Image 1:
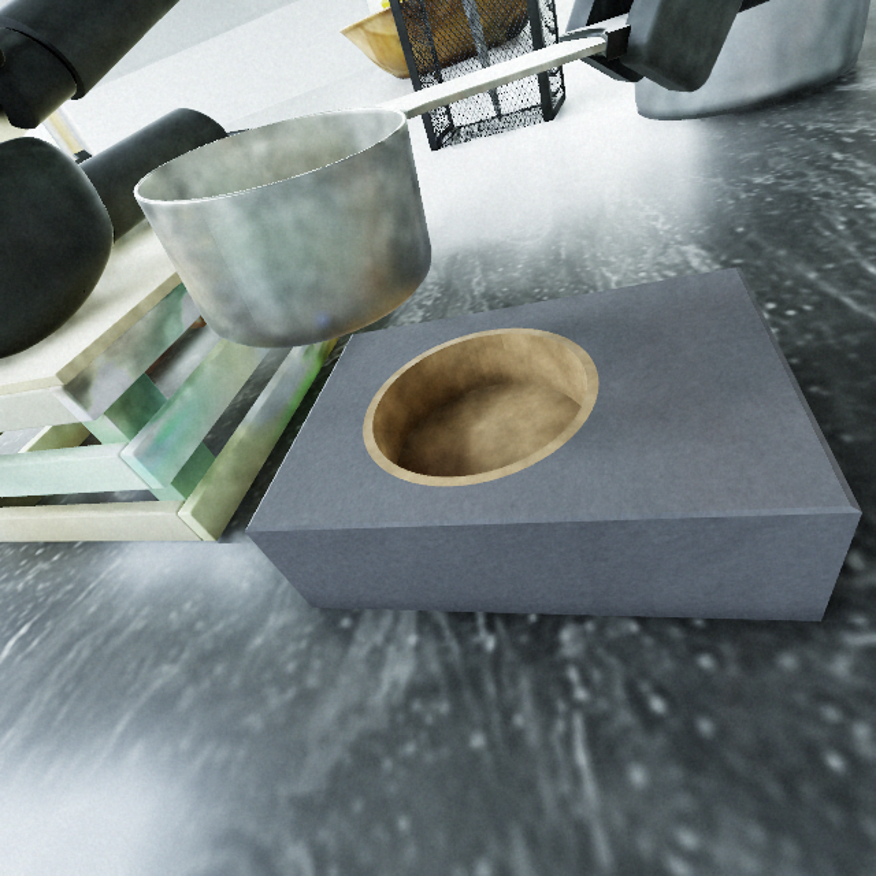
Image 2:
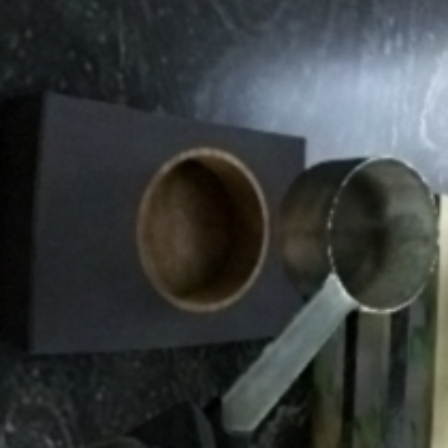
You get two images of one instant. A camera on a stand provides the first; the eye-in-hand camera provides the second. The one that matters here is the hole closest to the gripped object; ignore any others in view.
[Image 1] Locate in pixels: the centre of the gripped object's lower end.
(323,290)
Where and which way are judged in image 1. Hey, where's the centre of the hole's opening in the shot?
(474,395)
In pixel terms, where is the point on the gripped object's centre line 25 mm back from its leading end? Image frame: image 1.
(268,140)
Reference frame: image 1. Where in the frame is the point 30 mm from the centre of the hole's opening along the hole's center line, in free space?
(431,262)
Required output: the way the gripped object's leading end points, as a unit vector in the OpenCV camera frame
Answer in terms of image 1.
[0.18, 0.72, 0.68]
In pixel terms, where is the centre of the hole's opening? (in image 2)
(207,230)
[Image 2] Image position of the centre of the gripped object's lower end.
(328,232)
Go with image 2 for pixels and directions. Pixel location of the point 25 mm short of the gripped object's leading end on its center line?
(391,234)
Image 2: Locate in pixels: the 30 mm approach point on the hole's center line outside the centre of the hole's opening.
(276,236)
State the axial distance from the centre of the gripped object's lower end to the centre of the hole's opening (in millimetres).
29.7 mm
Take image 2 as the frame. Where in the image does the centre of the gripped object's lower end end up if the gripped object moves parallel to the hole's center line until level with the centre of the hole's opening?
(260,228)
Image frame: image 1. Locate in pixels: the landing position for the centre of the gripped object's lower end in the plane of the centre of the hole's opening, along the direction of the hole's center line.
(381,410)
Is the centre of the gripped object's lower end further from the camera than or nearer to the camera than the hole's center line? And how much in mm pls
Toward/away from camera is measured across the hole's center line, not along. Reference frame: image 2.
Further, 21.2 mm
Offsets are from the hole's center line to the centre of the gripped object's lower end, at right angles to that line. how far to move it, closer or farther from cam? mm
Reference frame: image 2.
closer, 21.2 mm
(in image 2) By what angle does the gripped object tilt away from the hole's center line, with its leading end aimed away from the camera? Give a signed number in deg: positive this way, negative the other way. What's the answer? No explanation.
+7
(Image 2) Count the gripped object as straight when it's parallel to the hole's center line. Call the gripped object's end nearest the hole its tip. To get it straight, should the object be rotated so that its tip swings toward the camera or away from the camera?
Toward the camera
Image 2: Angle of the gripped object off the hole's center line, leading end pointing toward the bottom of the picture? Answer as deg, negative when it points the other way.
0
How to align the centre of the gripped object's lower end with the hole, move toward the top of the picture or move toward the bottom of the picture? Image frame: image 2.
Down
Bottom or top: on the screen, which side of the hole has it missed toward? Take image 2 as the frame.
top
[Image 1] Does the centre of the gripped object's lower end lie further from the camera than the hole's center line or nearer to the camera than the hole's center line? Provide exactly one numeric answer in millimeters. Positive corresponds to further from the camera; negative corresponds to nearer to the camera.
+7.9
